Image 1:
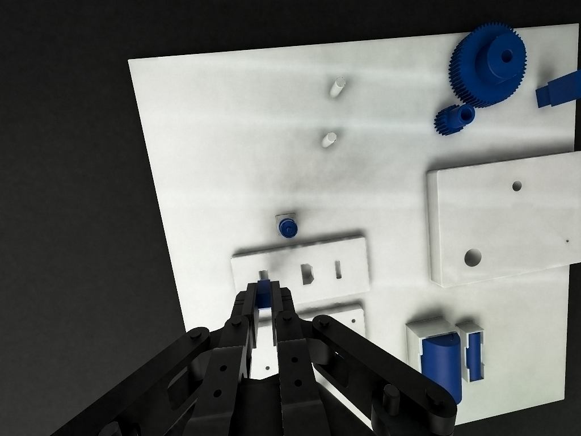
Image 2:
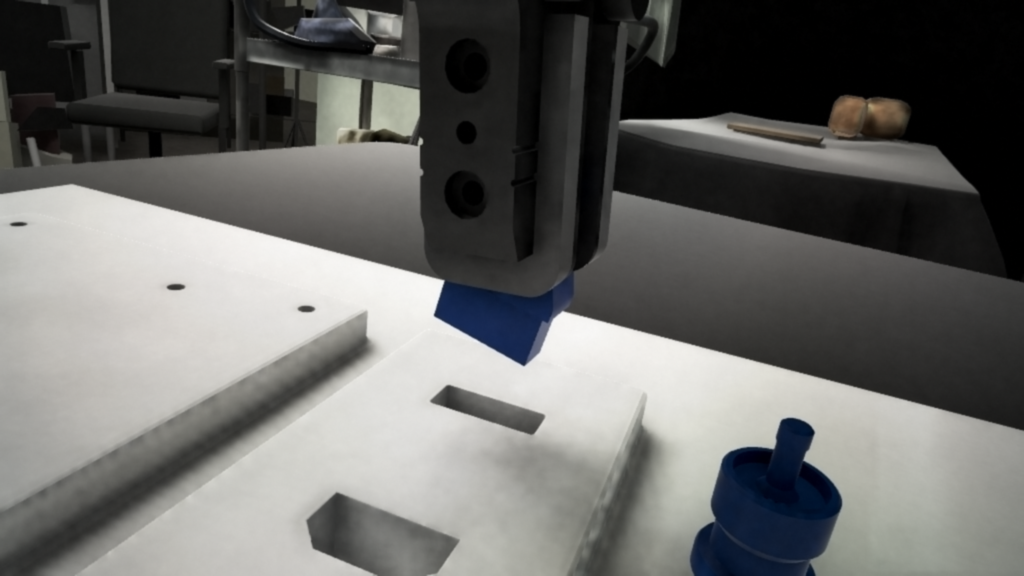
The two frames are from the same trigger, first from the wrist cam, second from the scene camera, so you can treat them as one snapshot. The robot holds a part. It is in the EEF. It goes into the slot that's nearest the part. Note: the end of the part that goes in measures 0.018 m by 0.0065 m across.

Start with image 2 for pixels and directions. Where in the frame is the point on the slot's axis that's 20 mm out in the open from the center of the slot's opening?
(502, 303)
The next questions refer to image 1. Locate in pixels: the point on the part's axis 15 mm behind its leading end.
(264, 296)
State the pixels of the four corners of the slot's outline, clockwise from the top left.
(258, 271), (267, 269), (270, 291), (261, 292)
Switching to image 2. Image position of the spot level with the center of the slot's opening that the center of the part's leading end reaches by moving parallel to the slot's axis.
(477, 405)
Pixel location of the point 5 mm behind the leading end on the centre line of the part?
(495, 309)
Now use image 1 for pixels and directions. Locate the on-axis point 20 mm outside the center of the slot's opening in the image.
(264, 292)
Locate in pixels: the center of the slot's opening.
(264, 281)
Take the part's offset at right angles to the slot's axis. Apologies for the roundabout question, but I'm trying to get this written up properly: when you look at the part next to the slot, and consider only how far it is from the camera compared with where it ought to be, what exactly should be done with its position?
Move it closer to the camera
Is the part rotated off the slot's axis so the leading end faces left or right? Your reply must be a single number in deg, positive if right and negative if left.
1
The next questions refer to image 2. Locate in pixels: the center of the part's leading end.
(486, 334)
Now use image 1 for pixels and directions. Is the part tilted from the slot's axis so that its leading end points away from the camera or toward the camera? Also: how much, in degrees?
12° away
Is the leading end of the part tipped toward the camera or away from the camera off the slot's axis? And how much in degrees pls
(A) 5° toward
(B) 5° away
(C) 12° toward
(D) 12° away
D
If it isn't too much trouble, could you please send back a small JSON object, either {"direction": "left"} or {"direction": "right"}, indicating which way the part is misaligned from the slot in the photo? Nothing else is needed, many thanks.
{"direction": "right"}
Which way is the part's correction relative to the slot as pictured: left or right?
Left
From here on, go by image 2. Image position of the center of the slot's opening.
(488, 408)
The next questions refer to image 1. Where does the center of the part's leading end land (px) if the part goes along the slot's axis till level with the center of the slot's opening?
(265, 283)
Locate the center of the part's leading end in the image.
(265, 291)
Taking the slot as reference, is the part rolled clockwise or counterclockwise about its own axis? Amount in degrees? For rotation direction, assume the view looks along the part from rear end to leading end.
4° clockwise
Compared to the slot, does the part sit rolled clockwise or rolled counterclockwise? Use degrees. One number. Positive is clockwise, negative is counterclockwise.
4
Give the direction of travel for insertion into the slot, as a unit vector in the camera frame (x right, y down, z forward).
[-0.10, -0.12, 0.99]
